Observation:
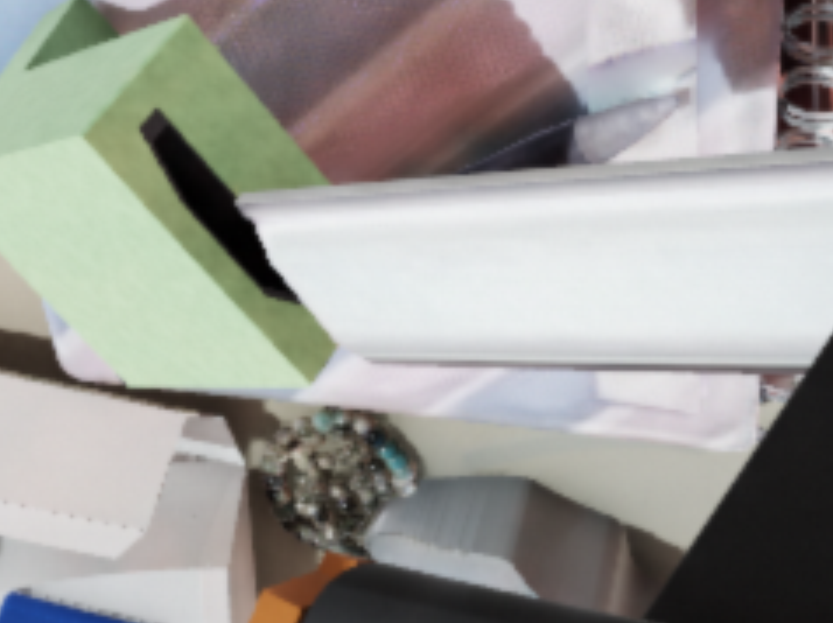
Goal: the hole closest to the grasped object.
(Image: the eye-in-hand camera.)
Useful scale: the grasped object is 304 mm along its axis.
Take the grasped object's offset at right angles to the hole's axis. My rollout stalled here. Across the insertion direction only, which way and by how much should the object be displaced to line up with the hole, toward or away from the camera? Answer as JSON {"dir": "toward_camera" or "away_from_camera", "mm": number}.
{"dir": "away_from_camera", "mm": 7}
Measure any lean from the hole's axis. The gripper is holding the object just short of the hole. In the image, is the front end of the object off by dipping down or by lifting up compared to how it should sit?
up
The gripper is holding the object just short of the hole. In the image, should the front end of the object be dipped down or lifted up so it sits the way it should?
down
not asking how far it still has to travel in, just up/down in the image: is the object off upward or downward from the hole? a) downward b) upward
a
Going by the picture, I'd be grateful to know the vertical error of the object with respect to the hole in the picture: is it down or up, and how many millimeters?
Down, 10 mm
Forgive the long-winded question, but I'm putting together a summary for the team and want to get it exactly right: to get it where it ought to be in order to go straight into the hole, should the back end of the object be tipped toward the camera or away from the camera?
Toward
